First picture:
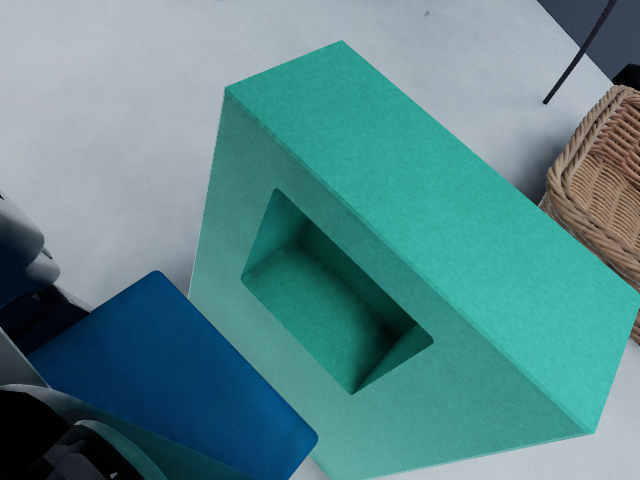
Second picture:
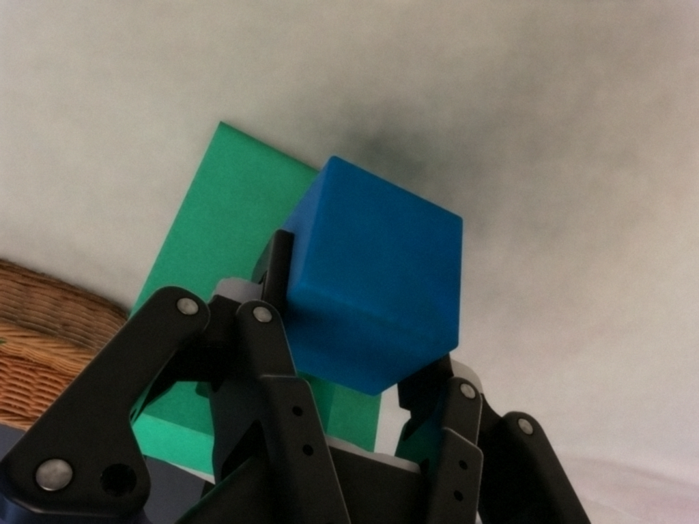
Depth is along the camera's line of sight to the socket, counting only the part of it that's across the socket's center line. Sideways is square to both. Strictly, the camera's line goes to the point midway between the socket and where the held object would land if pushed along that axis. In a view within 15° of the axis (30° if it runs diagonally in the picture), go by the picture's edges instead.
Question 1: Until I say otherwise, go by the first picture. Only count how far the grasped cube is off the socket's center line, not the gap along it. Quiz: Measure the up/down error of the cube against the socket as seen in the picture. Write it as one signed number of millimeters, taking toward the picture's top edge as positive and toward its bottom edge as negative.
+3 mm

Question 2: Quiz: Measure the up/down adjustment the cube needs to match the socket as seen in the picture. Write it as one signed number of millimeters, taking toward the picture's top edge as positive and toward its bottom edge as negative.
-3 mm

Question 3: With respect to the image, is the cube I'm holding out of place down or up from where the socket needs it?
up

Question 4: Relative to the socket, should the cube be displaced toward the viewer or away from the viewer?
Toward the viewer

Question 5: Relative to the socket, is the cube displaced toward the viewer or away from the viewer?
Away from the viewer
